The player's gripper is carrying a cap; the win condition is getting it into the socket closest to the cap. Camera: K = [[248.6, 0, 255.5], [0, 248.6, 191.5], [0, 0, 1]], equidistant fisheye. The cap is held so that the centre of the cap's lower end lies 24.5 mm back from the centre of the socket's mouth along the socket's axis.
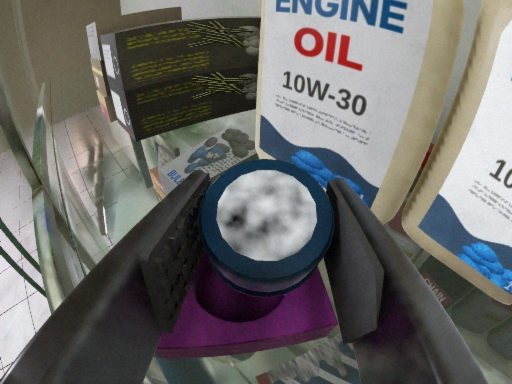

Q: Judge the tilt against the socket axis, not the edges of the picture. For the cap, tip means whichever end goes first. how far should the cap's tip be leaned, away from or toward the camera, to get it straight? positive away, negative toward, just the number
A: -18°
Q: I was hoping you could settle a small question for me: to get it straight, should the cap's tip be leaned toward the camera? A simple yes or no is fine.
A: Yes
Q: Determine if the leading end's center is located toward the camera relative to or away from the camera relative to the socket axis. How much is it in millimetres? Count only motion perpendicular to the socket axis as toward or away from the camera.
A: away, 1.1 mm
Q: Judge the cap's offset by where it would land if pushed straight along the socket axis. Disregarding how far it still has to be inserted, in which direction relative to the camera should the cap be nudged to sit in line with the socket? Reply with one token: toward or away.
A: toward
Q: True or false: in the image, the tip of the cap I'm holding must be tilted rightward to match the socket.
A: False
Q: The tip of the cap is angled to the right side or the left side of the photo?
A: It is angled to the right side.
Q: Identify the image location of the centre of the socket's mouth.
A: (239, 275)
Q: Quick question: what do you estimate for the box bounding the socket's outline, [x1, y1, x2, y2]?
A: [189, 236, 288, 322]
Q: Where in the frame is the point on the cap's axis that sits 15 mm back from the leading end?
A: (265, 225)
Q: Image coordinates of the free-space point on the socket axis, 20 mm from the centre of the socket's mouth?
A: (237, 249)
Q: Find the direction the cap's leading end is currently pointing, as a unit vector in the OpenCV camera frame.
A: [0.01, 0.50, 0.87]
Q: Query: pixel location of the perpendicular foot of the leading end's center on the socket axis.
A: (237, 242)
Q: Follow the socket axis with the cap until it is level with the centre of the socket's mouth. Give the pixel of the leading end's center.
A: (261, 273)
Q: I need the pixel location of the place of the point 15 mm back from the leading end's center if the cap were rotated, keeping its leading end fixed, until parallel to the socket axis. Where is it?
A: (267, 212)
